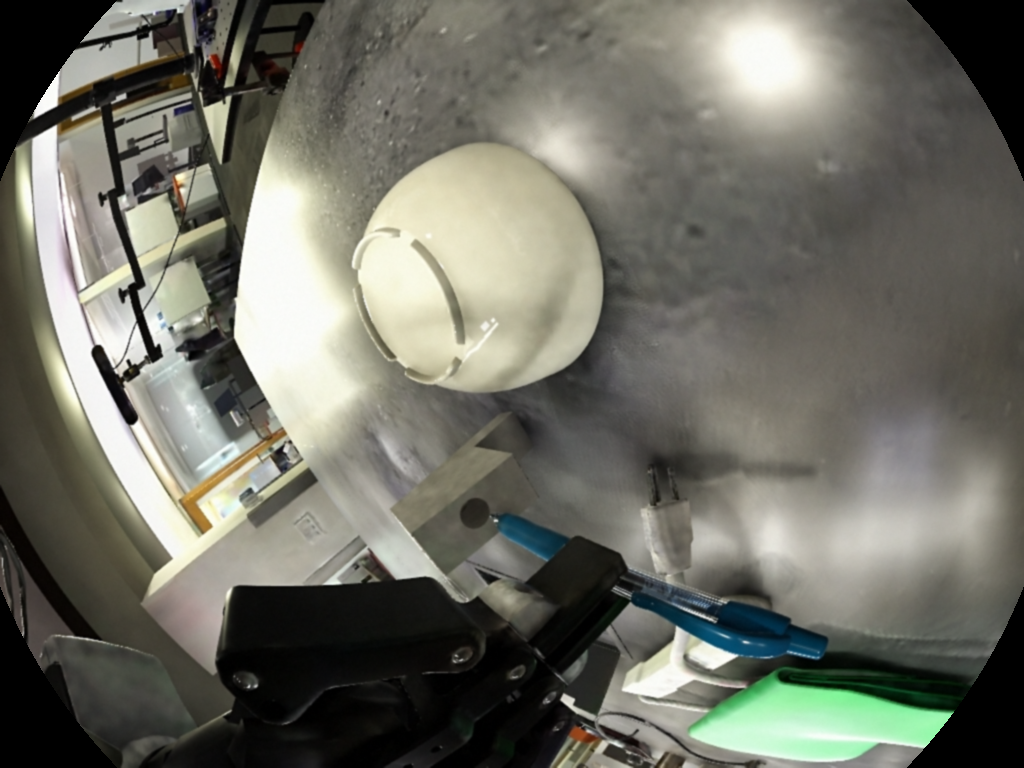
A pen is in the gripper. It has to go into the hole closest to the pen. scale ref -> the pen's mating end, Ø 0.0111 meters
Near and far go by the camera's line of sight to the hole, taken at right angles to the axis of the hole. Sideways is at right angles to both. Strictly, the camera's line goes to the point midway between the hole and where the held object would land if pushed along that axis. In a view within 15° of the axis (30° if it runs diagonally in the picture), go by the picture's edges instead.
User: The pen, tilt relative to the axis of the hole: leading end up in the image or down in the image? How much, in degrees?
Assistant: 1 degree up
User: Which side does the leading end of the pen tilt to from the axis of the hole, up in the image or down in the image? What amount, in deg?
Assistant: 1 degree up
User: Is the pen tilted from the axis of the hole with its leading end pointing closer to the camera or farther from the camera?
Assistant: closer
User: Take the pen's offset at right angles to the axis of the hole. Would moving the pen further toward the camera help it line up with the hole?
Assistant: Yes
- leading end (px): (492, 515)
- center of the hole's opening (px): (475, 513)
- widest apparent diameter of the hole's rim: 32 px
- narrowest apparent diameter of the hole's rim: 28 px
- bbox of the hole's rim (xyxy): [460, 498, 489, 528]
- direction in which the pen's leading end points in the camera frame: [-0.55, 0.01, 0.84]
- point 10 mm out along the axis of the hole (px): (484, 518)
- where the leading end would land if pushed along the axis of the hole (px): (487, 513)
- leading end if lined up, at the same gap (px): (479, 516)
